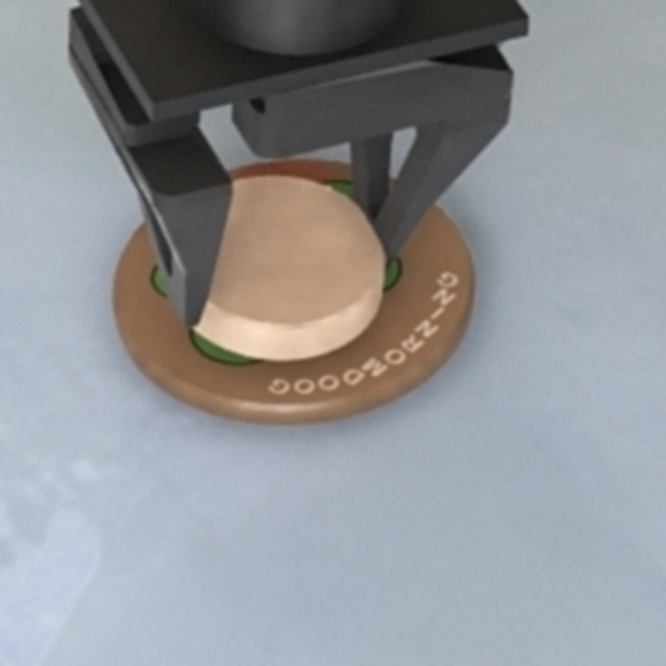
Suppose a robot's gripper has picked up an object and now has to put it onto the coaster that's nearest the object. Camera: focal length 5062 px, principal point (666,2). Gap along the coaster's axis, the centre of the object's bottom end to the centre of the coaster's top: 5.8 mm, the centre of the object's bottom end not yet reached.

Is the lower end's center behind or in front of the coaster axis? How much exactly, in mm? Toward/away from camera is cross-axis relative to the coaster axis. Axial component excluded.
In front, 8.5 mm

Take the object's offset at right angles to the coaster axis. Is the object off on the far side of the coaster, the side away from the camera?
No

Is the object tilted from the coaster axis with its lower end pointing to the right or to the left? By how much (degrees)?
Left, 6 deg

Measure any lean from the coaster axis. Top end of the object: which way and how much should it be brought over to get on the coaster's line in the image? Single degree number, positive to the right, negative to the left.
-6°

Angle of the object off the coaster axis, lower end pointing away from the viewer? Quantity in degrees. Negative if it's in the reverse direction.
3
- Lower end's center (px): (275,285)
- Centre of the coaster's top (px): (293,278)
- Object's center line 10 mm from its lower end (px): (277,259)
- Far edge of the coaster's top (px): (285,156)
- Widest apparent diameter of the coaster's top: 360 px
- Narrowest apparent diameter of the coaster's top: 247 px
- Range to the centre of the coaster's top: 136.6 cm
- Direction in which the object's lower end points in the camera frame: [-0.12, 0.73, 0.67]
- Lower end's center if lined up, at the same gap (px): (292,262)
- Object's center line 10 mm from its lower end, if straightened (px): (273,258)
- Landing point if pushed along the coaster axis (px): (276,301)
